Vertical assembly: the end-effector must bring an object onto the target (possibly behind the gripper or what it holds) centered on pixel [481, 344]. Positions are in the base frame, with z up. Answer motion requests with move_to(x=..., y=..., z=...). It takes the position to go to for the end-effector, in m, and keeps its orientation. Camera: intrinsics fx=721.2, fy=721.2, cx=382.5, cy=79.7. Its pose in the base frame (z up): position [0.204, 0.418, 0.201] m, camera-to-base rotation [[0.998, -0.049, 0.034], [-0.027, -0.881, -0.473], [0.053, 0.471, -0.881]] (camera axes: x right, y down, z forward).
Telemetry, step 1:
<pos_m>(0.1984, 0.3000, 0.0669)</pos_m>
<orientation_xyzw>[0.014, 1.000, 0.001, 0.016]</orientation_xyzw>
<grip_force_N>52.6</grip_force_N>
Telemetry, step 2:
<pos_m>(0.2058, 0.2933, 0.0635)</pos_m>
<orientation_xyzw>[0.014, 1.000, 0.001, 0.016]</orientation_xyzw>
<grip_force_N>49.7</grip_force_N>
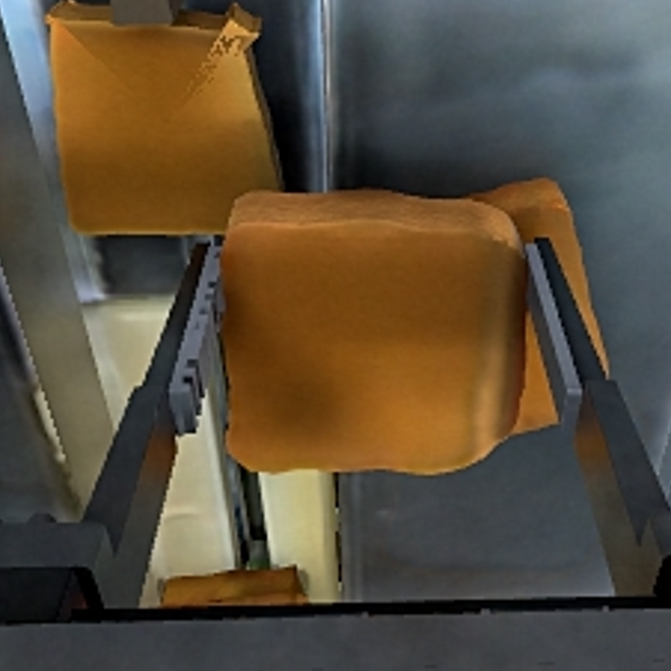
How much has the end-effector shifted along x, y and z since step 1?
(0.0074, -0.0067, -0.0034)
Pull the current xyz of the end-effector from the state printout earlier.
(0.2058, 0.2933, 0.0635)
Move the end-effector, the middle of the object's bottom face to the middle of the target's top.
move_to(x=0.2369, y=0.2771, z=0.0585)
